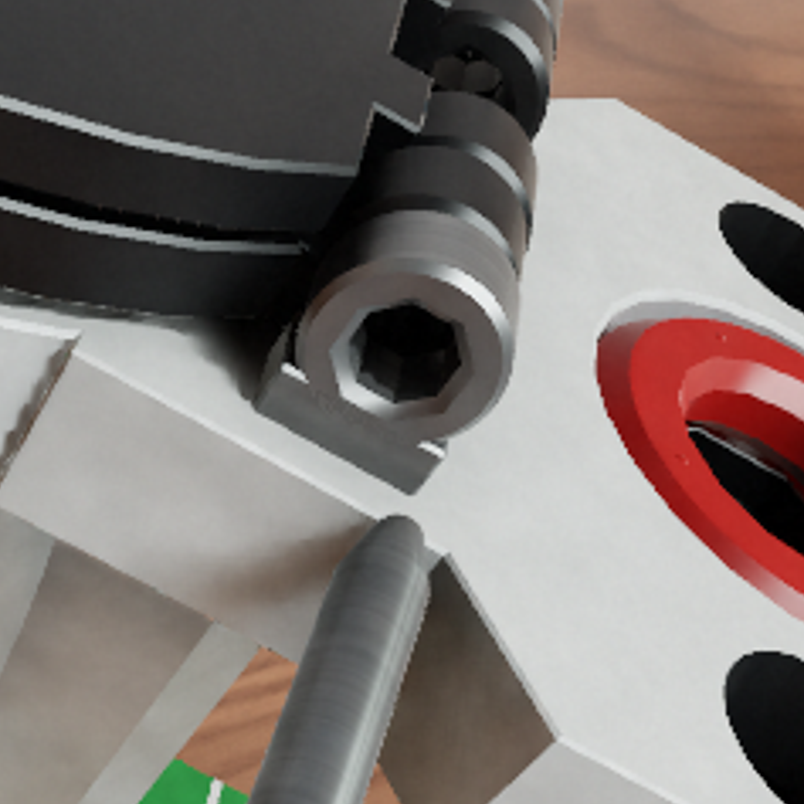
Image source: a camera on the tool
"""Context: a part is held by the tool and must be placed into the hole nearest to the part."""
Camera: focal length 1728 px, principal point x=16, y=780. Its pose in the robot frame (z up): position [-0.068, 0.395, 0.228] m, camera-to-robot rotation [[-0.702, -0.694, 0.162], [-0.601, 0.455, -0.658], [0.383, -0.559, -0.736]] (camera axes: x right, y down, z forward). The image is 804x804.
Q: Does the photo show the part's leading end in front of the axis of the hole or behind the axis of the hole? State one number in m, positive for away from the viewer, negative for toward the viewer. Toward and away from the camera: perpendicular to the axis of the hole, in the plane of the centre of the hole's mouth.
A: 0.0098
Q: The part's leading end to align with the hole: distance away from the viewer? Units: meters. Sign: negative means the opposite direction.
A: -0.0098
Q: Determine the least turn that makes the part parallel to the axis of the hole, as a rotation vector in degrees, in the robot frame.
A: [6, 3, 3]
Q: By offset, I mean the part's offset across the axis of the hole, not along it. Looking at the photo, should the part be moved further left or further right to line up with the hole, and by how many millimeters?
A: Further left, 2.2 mm
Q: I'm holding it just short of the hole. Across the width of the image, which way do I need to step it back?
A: To the left.
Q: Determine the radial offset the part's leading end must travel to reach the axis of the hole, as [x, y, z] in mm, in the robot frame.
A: [5.3, 2.4, 8.2]
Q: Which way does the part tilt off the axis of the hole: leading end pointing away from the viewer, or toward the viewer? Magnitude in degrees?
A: Toward, 4°
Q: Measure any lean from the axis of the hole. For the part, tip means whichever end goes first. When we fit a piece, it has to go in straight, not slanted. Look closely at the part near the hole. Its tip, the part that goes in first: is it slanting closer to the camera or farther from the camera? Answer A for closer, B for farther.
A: A
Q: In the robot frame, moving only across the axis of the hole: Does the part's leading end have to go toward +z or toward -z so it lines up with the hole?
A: +z
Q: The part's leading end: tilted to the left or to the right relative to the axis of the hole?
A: Right
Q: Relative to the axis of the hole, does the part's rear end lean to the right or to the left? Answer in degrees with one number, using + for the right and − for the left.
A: -5
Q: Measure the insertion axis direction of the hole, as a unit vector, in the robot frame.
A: [0.41, -0.91, 0.01]
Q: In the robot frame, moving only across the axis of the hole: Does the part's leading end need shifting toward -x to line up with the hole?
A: No
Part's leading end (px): x=402, y=524
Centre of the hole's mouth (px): x=457, y=102
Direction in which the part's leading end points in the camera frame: [0.35, -0.73, 0.58]
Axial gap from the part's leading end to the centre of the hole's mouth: 0.0383 m
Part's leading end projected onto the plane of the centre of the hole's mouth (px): x=461, y=228
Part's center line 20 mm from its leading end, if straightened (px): x=359, y=740
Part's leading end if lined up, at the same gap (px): x=393, y=386
